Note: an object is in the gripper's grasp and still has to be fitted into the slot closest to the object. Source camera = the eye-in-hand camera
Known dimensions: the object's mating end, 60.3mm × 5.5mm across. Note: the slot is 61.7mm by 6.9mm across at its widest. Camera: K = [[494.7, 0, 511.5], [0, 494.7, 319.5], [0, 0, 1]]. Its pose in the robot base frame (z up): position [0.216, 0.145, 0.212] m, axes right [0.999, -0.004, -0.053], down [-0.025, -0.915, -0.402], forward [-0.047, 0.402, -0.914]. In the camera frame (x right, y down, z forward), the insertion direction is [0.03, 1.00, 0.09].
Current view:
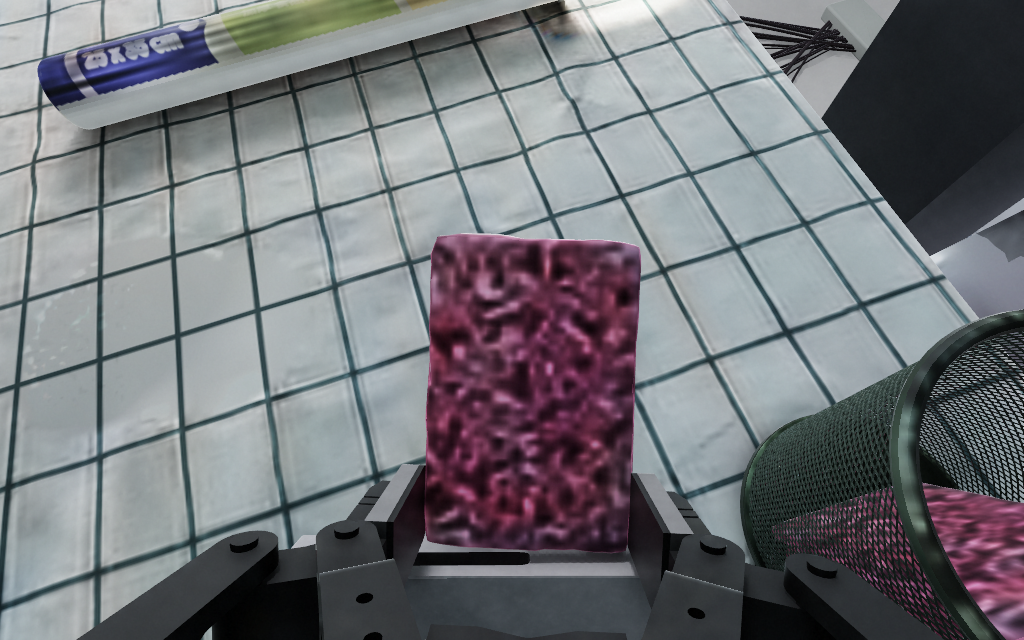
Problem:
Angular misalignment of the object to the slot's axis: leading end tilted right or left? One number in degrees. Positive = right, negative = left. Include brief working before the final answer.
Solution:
Leading end at (526, 548)
50 mm back along its center line: (531, 378)
If it were straight, that would be at (521, 380)
The difference has a component of 10.9 px right
At about 3.45 px/mm, that's 10.9 / 3.45 = 3.2 mm
Its tail end leans asin(3.2 / 50) = 4° that way, so its leading end points left
Answer: -4

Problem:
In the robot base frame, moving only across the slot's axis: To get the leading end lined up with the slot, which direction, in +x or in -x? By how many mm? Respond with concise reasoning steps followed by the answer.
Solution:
Move right ≈ -29.6 mm, along [0.99, 0.07, -0.12]
Move away from the camera ≈ 4.0 mm, along [-0.14, 0.48, -0.87]
x: -29.6 × 0.99 + 4.0 × -0.14 = -29.9 mm
Answer: -x, 29.9 mm

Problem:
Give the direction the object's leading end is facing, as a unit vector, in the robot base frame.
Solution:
[-0.05, -0.91, -0.41]

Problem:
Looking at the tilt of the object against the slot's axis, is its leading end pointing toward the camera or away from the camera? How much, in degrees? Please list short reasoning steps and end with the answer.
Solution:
Leading end at (526, 548)
50 mm back along its center line: (531, 378)
If it were straight, that would be at (521, 380)
The difference has a component of 3.0 px away from the camera
At about 0.84 px/mm, that's 3.0 / 0.84 = 3.6 mm
Its tail end leans asin(3.6 / 50) = 4° that way, so its leading end points toward the camera
Answer: toward, 4°

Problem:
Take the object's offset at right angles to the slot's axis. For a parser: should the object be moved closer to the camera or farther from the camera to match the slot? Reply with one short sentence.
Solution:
It should be moved farther from the camera.

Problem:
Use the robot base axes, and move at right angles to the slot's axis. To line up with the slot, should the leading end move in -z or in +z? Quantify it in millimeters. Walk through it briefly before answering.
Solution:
Move right ≈ -29.6 mm, along [0.99, 0.07, -0.12]
Move away from the camera ≈ 4.0 mm, along [-0.14, 0.48, -0.87]
z: -29.6 × -0.12 + 4.0 × -0.87 = 0.1 mm
Answer: +z, 0.1 mm

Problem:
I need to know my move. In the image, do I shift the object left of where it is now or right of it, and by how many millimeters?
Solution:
Left of it, 29.6 mm

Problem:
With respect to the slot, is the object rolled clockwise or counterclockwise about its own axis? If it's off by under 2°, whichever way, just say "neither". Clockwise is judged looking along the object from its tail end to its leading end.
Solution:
neither

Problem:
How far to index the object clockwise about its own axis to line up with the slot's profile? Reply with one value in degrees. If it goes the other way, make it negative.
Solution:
1

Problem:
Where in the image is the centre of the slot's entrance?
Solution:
(425, 558)

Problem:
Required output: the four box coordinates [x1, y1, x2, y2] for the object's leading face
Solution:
[430, 541, 625, 555]

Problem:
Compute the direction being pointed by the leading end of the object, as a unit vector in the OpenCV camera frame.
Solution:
[-0.03, 1.00, 0.02]

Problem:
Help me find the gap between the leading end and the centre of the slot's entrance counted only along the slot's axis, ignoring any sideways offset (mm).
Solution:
3.1 mm

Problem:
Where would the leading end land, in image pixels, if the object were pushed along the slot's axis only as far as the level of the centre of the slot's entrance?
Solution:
(526, 558)
